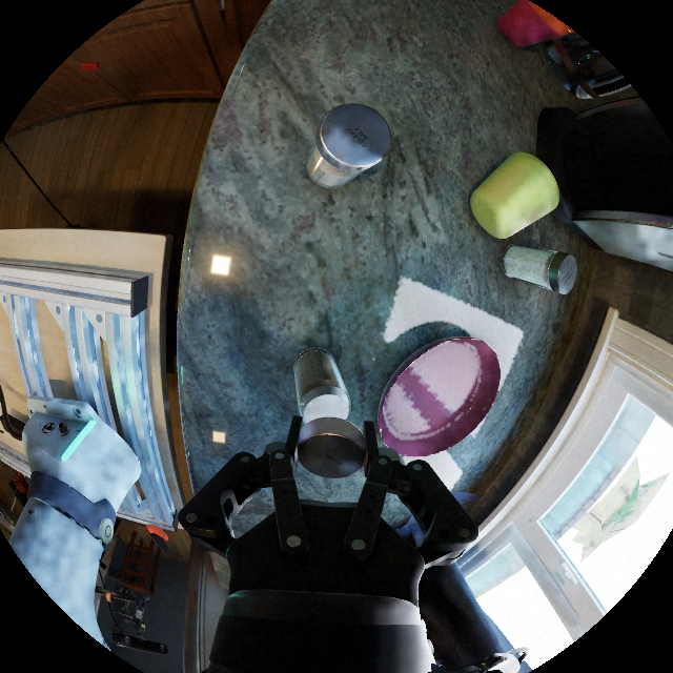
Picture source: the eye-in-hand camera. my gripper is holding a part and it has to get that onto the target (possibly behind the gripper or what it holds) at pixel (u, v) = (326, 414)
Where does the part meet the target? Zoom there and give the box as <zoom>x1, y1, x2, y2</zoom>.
<zoom>250, 340, 380, 470</zoom>
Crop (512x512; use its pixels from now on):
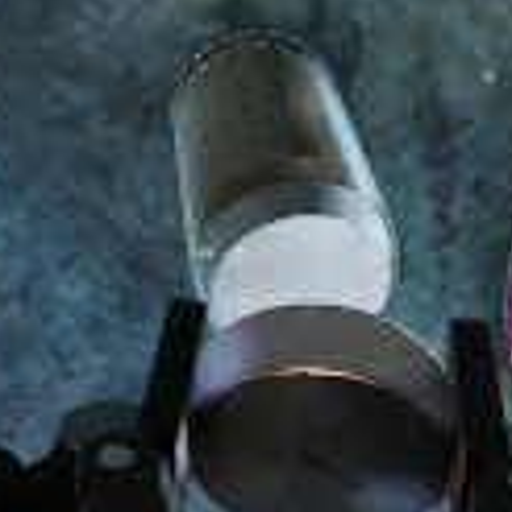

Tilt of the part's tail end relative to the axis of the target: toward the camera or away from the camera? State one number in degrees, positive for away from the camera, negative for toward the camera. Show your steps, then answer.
Leading end at [322, 401]
10 mm back along its center line: [317, 443]
If it were straight, that would be at [333, 442]
The difference has a component of 2.4 px toward the camera
At about 4.0 px/mm, that's 2.4 / 4.0 = 0.6 mm
Its tail end leans asin(0.6 / 10) = 3° that way, so its leading end points away from the camera
Final answer: -3

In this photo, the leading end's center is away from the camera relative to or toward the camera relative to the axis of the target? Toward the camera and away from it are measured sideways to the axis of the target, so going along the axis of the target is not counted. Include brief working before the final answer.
Leading end at [322, 401], target at [302, 292]
Gap along the axis ≈ 37.9 mm
Pushed straight on, it lands at [287, 271]
Its miss has a component of 24.8 px toward the camera
Scale that way ≈ 3.83 px/mm
Offset = 24.8 / 3.83 = 6.5 mm
Final answer: toward

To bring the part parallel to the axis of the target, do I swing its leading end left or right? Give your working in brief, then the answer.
Leading end at [322, 401]
10 mm back along its center line: [317, 443]
If it were straight, that would be at [333, 442]
The difference has a component of 15.8 px left
At about 6.17 px/mm, that's 15.8 / 6.17 = 2.6 mm
Its tail end leans asin(2.6 / 10) = 15° that way, so its leading end points right
Final answer: left

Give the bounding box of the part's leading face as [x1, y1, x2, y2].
[191, 301, 454, 486]

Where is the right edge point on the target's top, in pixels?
[399, 267]

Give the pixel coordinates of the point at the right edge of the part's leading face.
[454, 389]

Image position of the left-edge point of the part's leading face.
[195, 409]

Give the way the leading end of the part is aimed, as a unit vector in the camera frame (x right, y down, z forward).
[0.07, -0.36, 0.93]
